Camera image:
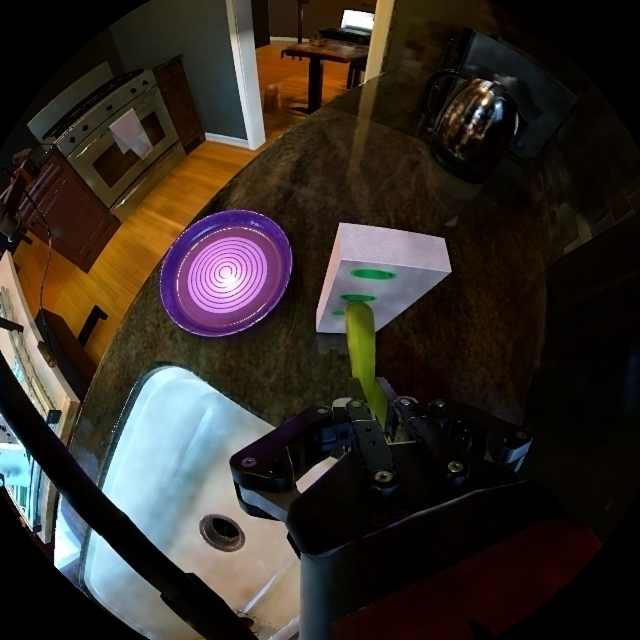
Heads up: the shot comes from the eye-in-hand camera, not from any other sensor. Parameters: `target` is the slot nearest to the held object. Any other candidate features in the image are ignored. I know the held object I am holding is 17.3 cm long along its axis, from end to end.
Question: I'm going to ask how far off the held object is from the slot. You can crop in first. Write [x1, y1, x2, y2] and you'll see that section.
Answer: [290, 280, 430, 420]
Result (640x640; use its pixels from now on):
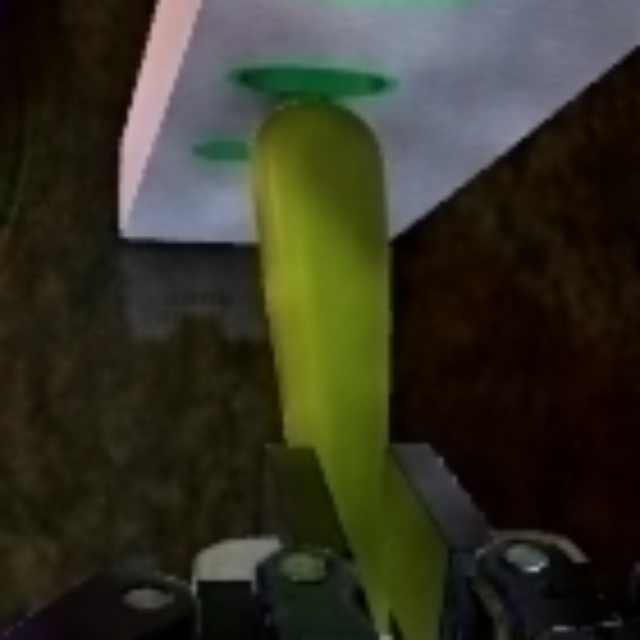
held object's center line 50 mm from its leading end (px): (332, 390)

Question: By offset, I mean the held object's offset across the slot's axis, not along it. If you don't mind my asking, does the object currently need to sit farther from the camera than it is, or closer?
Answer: closer

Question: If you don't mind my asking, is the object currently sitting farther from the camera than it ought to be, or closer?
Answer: farther
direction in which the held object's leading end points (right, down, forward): [-0.01, -0.92, 0.39]
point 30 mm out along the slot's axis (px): (317, 258)
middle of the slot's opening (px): (313, 81)
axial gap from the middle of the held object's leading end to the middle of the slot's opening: 1.1 mm

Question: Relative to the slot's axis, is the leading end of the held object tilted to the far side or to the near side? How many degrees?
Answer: far side, 6 deg

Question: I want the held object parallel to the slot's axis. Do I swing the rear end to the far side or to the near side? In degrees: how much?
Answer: far side, 6 deg
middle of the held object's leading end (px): (312, 101)
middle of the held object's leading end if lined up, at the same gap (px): (313, 87)
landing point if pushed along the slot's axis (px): (312, 95)
